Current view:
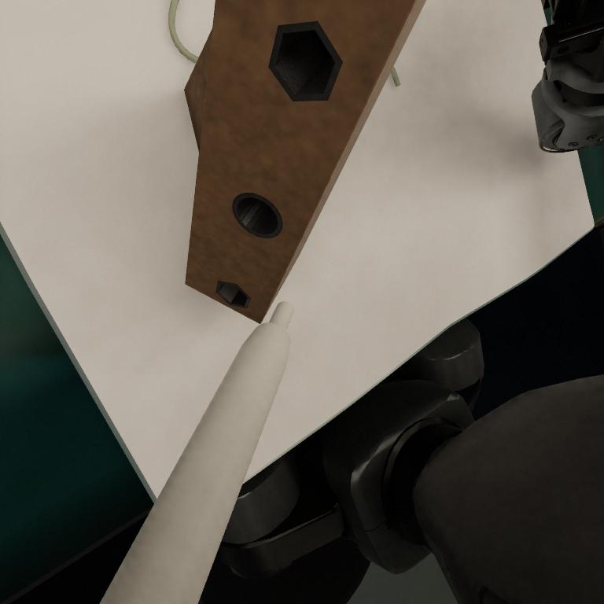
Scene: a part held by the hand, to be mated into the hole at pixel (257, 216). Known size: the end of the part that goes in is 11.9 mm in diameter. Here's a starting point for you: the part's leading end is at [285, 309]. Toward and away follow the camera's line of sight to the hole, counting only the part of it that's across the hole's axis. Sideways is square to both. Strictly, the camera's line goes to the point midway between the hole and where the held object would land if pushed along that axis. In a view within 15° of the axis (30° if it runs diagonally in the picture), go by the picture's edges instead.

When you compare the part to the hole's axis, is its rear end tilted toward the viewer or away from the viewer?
toward
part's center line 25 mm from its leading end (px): [258, 366]
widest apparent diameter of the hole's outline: 46 px
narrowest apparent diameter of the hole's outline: 30 px
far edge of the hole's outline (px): [250, 229]
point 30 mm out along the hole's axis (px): [209, 283]
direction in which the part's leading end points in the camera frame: [0.22, -0.53, 0.82]
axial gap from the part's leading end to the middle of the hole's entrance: 25.0 mm
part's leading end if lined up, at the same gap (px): [218, 270]
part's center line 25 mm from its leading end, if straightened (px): [246, 383]
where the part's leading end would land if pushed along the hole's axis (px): [316, 251]
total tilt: 21°
